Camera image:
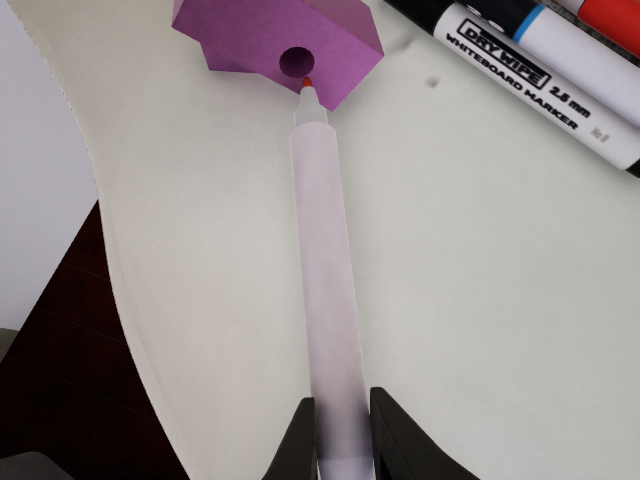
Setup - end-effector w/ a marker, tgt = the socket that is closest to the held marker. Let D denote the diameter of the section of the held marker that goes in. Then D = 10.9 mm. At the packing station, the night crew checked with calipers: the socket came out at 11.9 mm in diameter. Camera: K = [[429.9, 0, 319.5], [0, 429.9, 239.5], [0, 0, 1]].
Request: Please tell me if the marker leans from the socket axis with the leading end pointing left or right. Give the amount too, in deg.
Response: Right, 2°
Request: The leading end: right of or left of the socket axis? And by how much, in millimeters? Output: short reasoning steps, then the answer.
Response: Leading end at (306, 76), socket at (296, 62)
Gap along the axis ≈ 2.6 mm
Pushed straight in, it lands at (305, 72)
Its miss has a component of 7.5 px right
Scale that way ≈ 2.93 px/mm
Offset = 7.5 / 2.93 = 2.6 mm
Answer: Right, 2.6 mm
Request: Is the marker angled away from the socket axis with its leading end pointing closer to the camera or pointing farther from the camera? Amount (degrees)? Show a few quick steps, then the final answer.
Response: Leading end at (306, 76)
50 mm back along its center line: (320, 209)
If it were straight, that would be at (324, 191)
The difference has a component of 20.1 px farther from the camera
At about 2.05 px/mm, that's 20.1 / 2.05 = 9.8 mm
Its tail end leans asin(9.8 / 50) = 11° that way, so its leading end points closer to the camera
Answer: Closer, 11°
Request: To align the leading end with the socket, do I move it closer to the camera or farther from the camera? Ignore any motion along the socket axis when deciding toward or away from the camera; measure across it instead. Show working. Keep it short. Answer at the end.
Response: Leading end at (306, 76), socket at (296, 62)
Gap along the axis ≈ 2.6 mm
Pushed straight in, it lands at (305, 72)
Its miss has a component of 10.4 px farther from the camera
Scale that way ≈ 2.54 px/mm
Offset = 10.4 / 2.54 = 4.1 mm
Answer: Closer
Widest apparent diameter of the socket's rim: 36 px
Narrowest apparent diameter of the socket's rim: 31 px
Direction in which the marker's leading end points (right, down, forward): [-0.09, -0.93, 0.34]
